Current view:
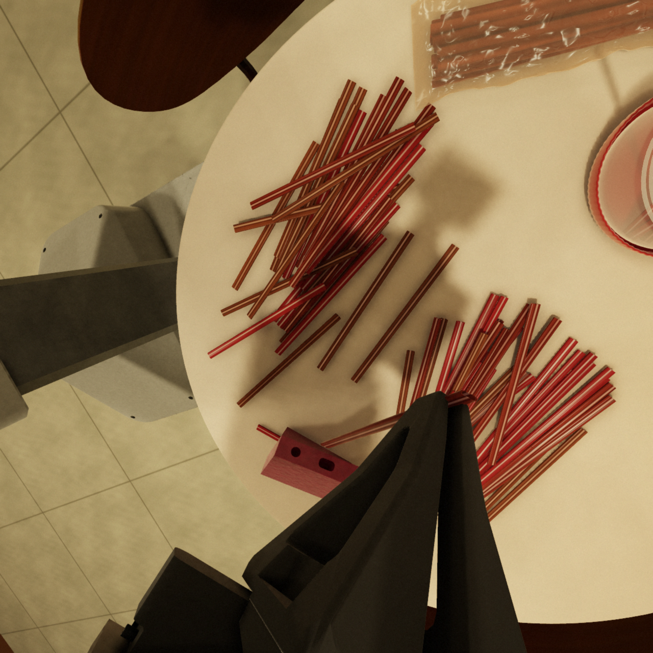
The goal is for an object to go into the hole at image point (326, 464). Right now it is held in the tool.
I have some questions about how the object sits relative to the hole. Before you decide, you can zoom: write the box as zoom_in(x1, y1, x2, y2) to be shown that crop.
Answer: zoom_in(270, 420, 370, 520)
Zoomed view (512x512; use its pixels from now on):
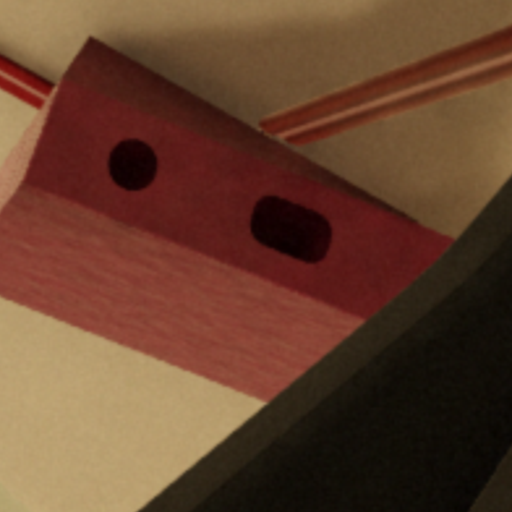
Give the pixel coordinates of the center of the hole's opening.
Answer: (291, 229)
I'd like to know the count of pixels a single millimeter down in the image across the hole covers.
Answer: 8.3
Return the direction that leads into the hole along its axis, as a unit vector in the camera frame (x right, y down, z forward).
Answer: [-0.30, 0.53, 0.79]
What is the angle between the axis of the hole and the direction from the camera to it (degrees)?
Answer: 21.5 degrees
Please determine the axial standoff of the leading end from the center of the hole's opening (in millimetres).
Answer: 22.7 mm
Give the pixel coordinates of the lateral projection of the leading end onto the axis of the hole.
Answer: (349, 184)
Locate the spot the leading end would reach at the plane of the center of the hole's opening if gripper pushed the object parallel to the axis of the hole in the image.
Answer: (229, 180)
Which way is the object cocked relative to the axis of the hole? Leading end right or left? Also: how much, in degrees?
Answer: Left, 2.9 degrees
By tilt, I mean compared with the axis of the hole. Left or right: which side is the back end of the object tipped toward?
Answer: Right
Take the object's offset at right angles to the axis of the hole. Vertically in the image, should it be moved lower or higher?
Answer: Lower
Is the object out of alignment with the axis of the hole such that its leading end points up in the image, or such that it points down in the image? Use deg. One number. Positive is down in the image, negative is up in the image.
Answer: -8.3
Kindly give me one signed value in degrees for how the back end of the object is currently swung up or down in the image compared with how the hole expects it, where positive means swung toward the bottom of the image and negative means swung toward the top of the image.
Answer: +8.3°
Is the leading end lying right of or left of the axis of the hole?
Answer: Left
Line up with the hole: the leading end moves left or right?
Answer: Right
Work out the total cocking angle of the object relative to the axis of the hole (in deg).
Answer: 8.8 degrees
